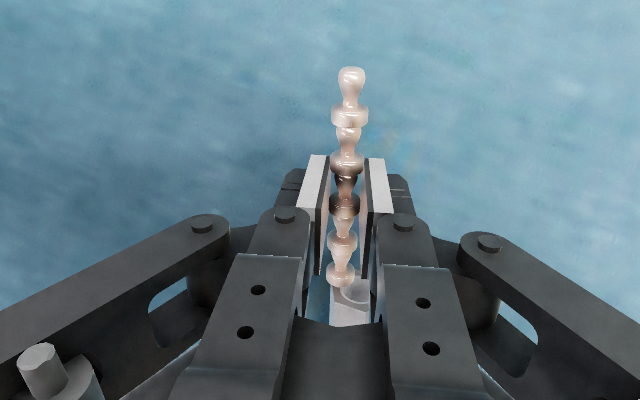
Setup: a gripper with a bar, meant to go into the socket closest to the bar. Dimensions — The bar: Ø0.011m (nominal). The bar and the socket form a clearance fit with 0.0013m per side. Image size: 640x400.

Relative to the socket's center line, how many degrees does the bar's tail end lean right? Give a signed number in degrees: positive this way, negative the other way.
0
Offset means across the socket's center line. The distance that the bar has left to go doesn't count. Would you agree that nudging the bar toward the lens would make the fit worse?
No
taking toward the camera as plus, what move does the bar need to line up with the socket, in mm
+4.0 mm
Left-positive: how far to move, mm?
-7.9 mm
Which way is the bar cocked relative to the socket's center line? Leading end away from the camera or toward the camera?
Away
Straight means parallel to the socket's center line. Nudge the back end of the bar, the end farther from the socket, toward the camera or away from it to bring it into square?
Away from it
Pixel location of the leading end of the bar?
x=340, y=278
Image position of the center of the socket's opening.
x=360, y=289
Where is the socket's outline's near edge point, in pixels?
x=359, y=302
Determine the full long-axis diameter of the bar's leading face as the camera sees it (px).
28
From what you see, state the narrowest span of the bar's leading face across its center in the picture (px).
20
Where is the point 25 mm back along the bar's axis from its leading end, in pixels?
x=343, y=226
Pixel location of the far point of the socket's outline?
x=360, y=277
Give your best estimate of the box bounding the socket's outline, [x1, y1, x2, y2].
[342, 277, 377, 302]
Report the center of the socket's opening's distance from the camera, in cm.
15.6 cm
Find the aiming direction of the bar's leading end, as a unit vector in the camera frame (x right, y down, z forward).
[-0.02, 0.84, 0.54]
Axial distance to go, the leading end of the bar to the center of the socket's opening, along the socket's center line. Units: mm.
1.2 mm
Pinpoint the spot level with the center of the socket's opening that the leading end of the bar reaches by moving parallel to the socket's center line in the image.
x=340, y=280
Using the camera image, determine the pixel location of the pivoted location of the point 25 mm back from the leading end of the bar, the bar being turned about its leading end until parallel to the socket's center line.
x=343, y=224
